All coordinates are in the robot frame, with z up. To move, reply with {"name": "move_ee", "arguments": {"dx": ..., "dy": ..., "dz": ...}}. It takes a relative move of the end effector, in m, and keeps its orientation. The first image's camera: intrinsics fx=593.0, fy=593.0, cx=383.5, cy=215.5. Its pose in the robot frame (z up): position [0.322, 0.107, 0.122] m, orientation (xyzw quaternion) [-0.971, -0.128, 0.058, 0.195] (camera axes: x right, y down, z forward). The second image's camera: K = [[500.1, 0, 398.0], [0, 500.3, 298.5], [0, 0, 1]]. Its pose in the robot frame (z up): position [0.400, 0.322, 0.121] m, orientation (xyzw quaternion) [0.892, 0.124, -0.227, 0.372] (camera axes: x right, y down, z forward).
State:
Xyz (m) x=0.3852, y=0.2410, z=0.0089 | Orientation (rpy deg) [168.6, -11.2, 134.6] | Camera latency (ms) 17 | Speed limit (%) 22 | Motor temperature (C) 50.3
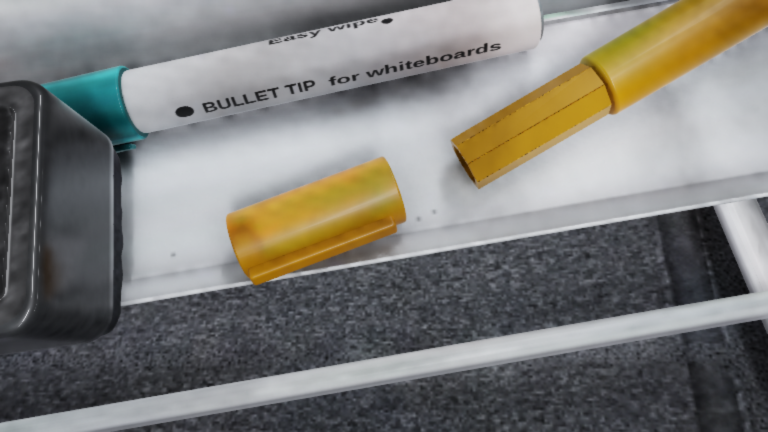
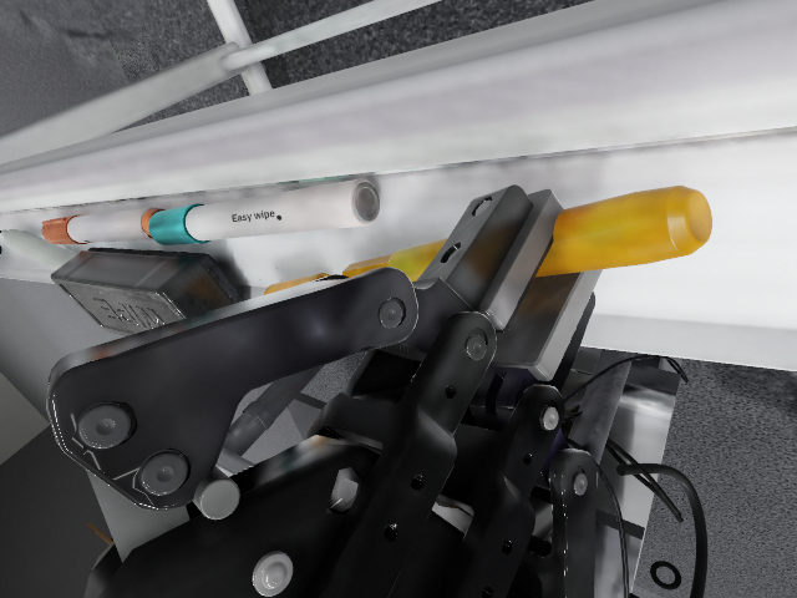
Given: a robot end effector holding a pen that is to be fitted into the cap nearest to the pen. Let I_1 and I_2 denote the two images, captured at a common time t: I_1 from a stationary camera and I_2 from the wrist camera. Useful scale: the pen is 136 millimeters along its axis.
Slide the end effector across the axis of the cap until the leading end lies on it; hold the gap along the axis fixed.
{"name": "move_ee", "arguments": {"dx": 0.0008, "dy": -0.0011, "dz": 0.0031}}
